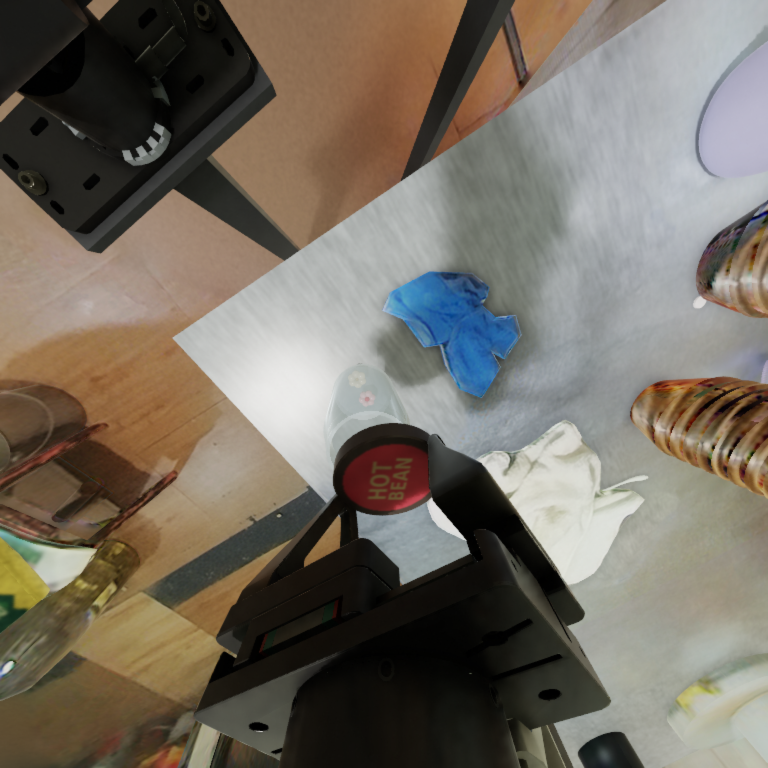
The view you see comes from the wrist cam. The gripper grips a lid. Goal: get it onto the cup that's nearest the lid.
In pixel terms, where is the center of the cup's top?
(369, 450)
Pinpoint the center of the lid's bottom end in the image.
(388, 466)
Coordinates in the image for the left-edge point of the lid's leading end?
(335, 474)
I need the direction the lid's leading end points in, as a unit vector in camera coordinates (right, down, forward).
[-0.11, -0.47, 0.88]
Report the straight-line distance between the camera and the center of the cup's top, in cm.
17.6 cm
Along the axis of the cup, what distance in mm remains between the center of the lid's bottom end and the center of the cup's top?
11.3 mm
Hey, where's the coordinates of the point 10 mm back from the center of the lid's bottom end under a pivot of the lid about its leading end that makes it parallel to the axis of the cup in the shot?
(390, 476)
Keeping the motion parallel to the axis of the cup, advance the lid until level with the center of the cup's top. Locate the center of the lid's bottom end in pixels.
(386, 456)
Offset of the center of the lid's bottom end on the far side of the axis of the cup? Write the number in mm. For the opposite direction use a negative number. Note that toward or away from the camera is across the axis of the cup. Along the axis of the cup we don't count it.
7.2
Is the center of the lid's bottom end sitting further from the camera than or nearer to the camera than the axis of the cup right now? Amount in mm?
Further, 7.2 mm
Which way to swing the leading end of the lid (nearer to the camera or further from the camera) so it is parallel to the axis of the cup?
Further
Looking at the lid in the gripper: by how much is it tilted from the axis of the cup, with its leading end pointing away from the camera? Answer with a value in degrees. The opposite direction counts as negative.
-10
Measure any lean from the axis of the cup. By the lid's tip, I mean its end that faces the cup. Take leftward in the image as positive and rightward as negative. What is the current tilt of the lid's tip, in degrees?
-2°
